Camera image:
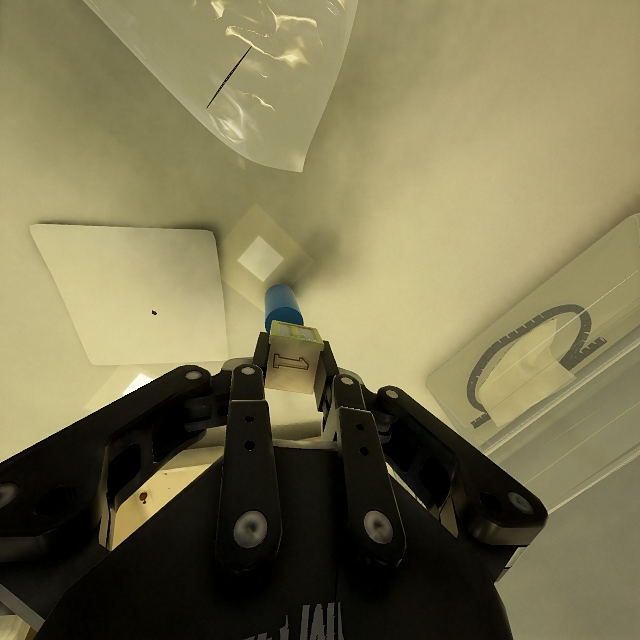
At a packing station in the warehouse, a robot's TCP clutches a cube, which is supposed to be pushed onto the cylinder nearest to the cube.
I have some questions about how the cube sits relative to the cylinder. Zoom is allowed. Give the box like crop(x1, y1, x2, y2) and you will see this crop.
crop(230, 270, 360, 400)
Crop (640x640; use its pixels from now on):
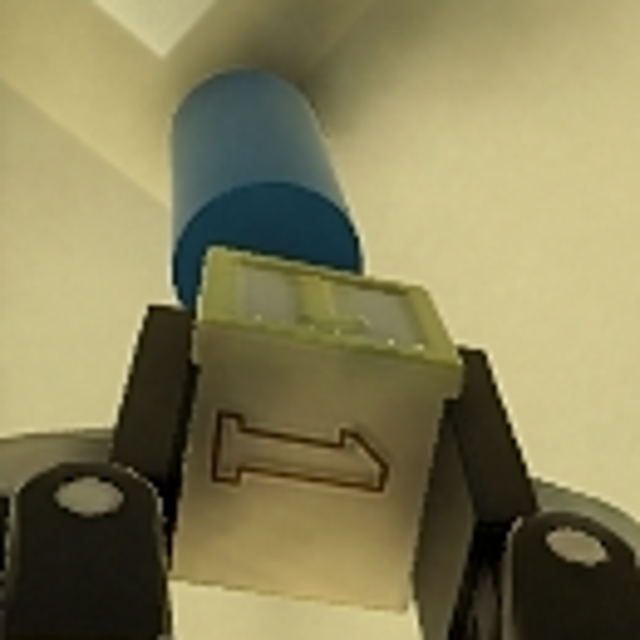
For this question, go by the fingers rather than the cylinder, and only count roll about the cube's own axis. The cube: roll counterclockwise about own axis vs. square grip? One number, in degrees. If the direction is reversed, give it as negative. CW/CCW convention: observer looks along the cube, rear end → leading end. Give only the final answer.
-1.9
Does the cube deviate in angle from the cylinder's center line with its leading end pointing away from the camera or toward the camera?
away
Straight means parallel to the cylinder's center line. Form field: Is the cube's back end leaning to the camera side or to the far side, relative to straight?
The back end leans 11.1° to the camera side.
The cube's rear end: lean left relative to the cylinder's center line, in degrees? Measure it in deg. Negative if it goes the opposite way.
1.6
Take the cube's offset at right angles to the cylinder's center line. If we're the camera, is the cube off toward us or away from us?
away from us
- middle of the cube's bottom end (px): (299, 375)
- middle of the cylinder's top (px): (269, 271)
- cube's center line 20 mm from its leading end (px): (306, 433)
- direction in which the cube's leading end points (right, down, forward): [-0.15, -0.24, 0.96]
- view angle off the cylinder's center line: 25.9°
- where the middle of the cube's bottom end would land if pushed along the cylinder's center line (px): (281, 282)
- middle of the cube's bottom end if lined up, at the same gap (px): (285, 363)
